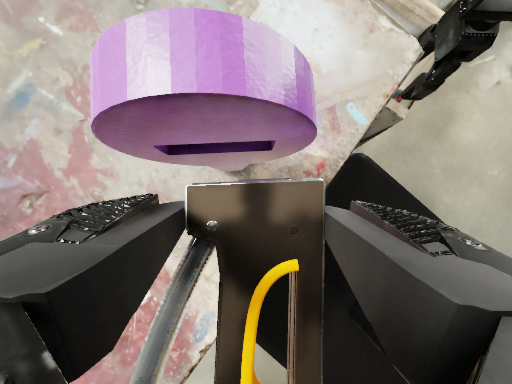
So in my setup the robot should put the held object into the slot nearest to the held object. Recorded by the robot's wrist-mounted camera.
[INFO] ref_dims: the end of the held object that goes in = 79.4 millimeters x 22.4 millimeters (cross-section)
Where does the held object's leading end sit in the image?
[254, 180]
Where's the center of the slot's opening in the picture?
[217, 148]
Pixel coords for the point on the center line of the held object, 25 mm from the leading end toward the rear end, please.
[256, 221]
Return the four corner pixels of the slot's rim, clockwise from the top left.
[151, 145], [276, 140], [271, 150], [168, 155]
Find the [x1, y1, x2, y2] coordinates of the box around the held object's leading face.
[189, 175, 319, 184]
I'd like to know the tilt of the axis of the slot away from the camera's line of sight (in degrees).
74
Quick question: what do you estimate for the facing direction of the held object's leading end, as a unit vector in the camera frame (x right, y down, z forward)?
[-0.04, -1.00, 0.07]
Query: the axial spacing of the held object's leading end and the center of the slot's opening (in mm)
27.3
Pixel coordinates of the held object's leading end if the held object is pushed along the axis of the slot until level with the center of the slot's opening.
[252, 136]
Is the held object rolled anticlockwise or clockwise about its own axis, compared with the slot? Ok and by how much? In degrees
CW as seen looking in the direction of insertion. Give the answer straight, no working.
1 degree anticlockwise
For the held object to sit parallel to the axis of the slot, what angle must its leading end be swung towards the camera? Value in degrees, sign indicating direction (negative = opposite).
1
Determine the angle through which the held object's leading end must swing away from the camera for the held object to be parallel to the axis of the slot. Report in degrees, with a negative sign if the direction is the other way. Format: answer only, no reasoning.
-1
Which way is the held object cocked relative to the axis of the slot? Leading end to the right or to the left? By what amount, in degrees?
1 degree right
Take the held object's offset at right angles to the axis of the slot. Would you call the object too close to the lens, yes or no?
Yes
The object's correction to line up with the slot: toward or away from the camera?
Away
